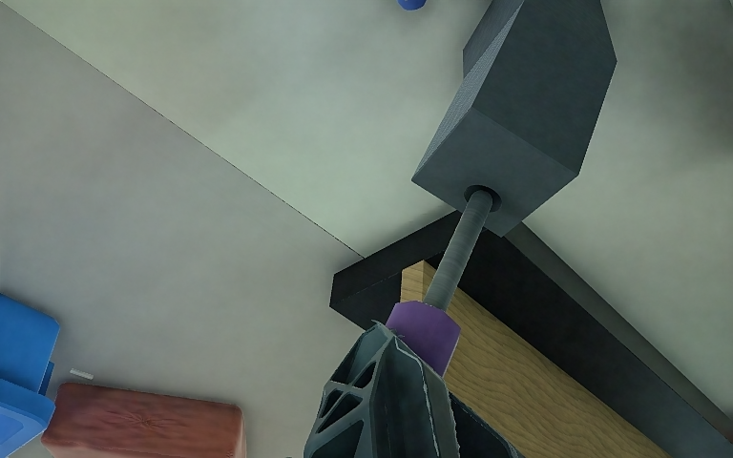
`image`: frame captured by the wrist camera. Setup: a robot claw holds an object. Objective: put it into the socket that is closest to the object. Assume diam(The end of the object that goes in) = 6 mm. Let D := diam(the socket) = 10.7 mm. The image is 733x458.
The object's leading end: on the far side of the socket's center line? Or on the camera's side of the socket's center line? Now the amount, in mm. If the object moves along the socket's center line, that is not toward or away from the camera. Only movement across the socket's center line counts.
Camera's side, 4 mm
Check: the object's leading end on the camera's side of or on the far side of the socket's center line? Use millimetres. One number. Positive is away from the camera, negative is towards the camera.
-4
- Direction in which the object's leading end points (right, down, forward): [0.41, -0.74, 0.53]
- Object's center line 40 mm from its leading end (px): x=430, y=314
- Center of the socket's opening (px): x=482, y=198
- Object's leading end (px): x=484, y=193
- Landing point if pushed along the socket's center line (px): x=485, y=190
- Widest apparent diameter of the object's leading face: 19 px
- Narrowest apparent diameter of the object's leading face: 12 px
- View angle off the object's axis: 51 degrees
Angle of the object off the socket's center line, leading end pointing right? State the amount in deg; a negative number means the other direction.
0
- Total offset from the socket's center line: 4 mm
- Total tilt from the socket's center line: 0 degrees
